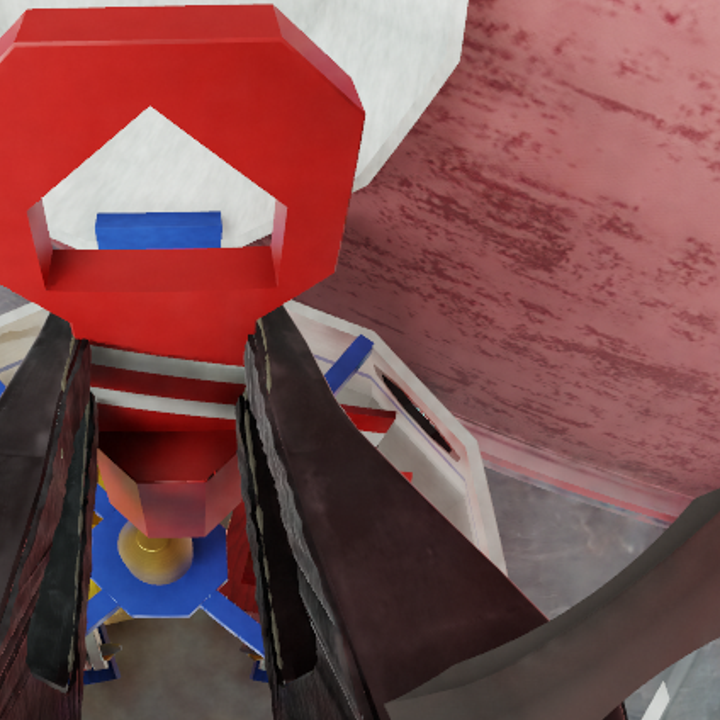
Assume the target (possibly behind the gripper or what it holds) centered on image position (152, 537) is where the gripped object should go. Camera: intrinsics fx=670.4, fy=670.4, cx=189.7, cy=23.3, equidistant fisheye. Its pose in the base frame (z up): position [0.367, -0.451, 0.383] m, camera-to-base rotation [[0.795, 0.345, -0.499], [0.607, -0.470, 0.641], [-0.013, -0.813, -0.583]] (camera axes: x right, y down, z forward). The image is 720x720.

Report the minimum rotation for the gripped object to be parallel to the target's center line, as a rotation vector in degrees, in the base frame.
[5, 4, 0]
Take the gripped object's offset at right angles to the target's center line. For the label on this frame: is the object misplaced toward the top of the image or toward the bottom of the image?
Top
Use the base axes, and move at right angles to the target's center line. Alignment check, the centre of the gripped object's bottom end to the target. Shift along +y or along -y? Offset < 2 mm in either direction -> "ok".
-y
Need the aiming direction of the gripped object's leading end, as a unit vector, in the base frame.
[0.06, -0.09, -0.99]
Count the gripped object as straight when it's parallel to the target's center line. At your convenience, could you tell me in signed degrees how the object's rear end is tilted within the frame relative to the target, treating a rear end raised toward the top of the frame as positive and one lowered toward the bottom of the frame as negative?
+6.4°
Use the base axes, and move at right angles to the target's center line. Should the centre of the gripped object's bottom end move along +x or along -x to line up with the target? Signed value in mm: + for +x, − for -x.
1.5
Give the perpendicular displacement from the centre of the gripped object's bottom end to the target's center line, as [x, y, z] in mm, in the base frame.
[1.5, -10.9, 0.0]
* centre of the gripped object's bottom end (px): [175, 481]
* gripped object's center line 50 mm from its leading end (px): [166, 358]
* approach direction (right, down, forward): [0.01, 0.81, 0.58]
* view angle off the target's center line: 11.1 degrees
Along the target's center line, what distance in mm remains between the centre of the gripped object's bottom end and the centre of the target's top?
Hard to tell when looking along the axis: probably 8 to 25 mm. A side view would help.
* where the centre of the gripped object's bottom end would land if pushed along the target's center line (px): [177, 498]
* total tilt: 6.4 degrees
